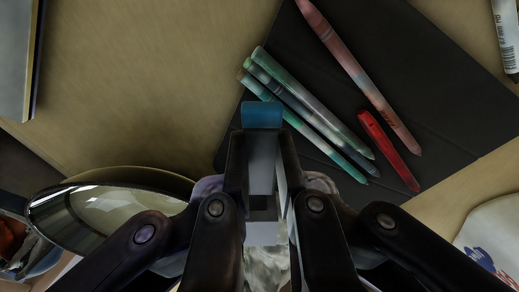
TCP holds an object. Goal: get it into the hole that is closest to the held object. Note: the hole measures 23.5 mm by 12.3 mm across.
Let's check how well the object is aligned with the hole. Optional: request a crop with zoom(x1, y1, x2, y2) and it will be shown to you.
zoom(190, 80, 330, 220)
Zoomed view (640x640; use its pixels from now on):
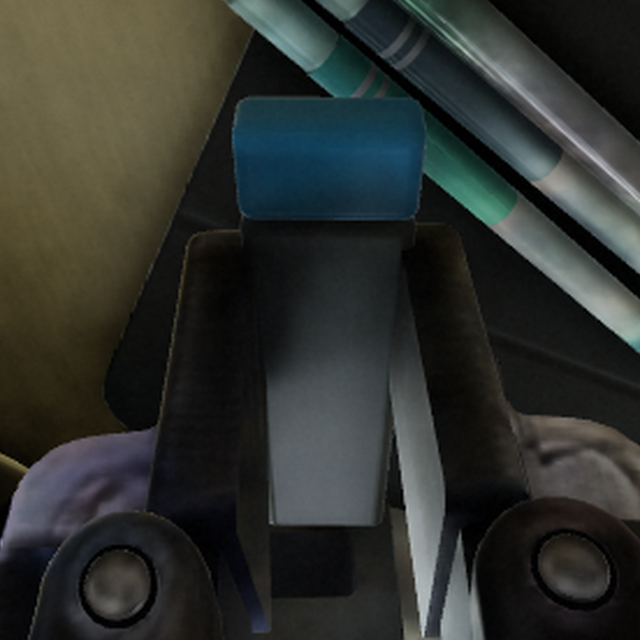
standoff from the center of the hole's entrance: 1.2 cm
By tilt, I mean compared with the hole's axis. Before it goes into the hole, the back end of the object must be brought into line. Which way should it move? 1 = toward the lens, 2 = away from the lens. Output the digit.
2
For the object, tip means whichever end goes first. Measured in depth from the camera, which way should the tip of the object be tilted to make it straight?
Toward the camera
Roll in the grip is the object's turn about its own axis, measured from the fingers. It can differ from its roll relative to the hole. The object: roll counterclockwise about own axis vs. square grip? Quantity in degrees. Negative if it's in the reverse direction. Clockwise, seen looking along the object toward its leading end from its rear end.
-2
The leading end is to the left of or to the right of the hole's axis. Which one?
right
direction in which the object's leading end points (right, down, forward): [0.00, 0.71, 0.71]
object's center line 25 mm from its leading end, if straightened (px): (324, 396)
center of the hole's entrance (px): (284, 563)
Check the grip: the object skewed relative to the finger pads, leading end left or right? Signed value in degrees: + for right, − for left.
-1
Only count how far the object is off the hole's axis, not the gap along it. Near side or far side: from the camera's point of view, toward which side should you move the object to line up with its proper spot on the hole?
Near side
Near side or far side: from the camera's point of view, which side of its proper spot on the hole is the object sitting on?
Far side
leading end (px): (324, 509)
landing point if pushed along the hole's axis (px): (324, 553)
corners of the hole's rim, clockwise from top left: (217, 533), (354, 531), (357, 596), (210, 599)
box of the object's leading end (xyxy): [265, 489, 382, 530]
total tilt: 7°
